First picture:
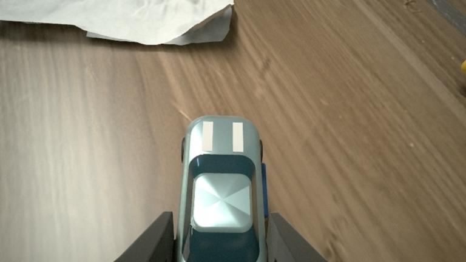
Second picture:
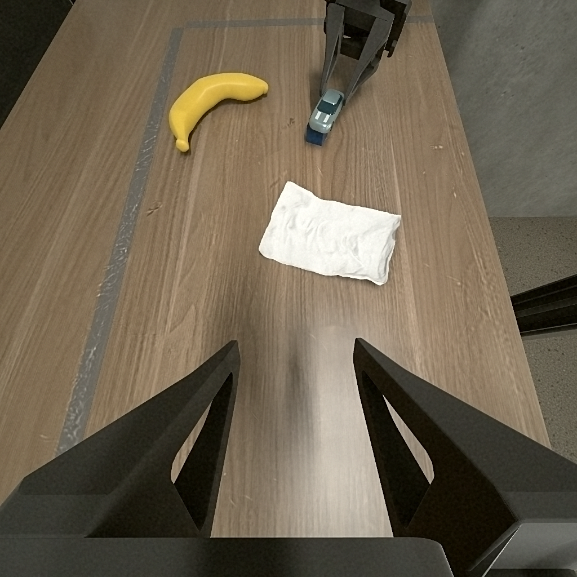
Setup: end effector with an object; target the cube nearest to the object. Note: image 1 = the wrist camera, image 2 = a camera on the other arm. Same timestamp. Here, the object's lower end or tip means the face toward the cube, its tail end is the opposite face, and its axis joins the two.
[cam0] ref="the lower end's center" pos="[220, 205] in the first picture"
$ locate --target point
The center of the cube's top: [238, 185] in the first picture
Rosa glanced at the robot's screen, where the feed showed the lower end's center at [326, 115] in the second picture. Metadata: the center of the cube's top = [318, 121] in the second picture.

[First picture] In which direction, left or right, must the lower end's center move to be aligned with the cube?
Right
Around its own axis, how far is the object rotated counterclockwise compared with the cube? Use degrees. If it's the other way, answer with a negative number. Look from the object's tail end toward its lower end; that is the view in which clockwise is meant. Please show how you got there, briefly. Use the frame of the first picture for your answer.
Across its lower end, its midline runs from [178, 204] to [262, 205]
Matched to the cube, that would run from [178, 204] to [262, 206]
So it's rolled about 0°
So: 0
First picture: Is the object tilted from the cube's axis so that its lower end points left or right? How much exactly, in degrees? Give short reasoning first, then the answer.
Lower end at [220, 205]
20 mm back along its center line: [222, 181]
If it were straight, that would be at [228, 182]
The difference has a component of 5.8 px left
At about 2.93 px/mm, that's 5.8 / 2.93 = 2.0 mm
Its tail end leans asin(2.0 / 20) = 6° that way, so its lower end points right
So: Right, 6 deg
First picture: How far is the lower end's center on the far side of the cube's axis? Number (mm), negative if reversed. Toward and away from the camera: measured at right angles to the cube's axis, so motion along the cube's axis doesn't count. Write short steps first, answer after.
The first picture: lower end at [220, 205], cube at [238, 185]
The second picture: lower end at [326, 115], cube at [318, 121]
Let g be the gap along the axis, d the offset away from the first picture's camera, and s the offset to the right in the first picture
s ≈ -3.9 mm
In the first picture it looks -9.3 mm out along the axis: 0.46 g + 0.89 d + 0.03 s = -9.3
In the second picture it looks 7.4 mm out along the axis: 0.81 g - 0.48 d + 0.34 s = 7.4
Solving: g = 3.6 mm, d = -12.2 mm
So: -12.2
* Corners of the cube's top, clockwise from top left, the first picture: [208, 156], [266, 161], [270, 217], [205, 213]
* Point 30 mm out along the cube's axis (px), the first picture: [252, 148]
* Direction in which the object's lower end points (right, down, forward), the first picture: [-0.06, 0.58, 0.82]
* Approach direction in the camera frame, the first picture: [-0.16, 0.57, 0.81]
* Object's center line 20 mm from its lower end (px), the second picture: [329, 100]
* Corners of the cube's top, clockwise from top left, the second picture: [313, 113], [330, 117], [323, 130], [306, 125]
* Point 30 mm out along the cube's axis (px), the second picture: [320, 98]
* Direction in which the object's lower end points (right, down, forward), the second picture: [-0.06, 0.28, 0.96]
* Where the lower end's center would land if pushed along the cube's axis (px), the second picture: [326, 118]
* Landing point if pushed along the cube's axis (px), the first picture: [219, 208]
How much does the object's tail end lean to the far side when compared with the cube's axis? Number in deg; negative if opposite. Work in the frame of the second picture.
-2
